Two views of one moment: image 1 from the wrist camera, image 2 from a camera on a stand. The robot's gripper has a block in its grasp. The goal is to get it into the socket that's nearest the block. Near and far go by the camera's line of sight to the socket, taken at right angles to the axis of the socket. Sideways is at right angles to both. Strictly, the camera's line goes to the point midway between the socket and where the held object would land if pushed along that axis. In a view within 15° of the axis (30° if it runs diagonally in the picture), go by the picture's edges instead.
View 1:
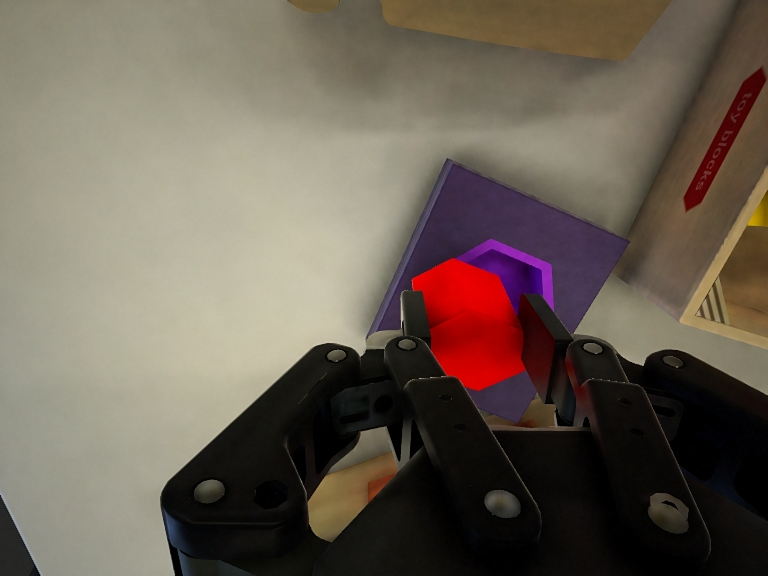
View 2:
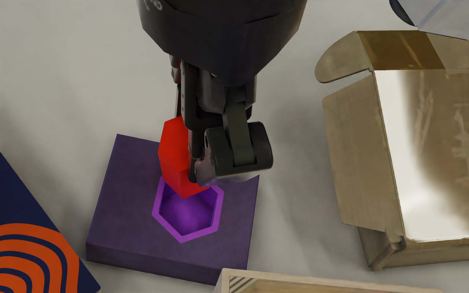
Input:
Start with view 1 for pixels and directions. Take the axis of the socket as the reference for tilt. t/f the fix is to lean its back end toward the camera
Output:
true
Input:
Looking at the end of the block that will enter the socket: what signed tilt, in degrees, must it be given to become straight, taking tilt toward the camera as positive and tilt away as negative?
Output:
-10°
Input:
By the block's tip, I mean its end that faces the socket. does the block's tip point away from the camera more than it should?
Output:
no
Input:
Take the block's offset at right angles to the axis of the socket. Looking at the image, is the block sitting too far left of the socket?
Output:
Yes
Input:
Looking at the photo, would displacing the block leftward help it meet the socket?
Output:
No
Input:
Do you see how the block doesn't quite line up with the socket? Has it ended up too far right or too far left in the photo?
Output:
It's ended up too far left.
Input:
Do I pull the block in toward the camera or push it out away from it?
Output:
Push it out away from the camera, 10.7 mm.
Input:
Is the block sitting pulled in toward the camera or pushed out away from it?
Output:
Pulled in toward the camera, 10.7 mm.
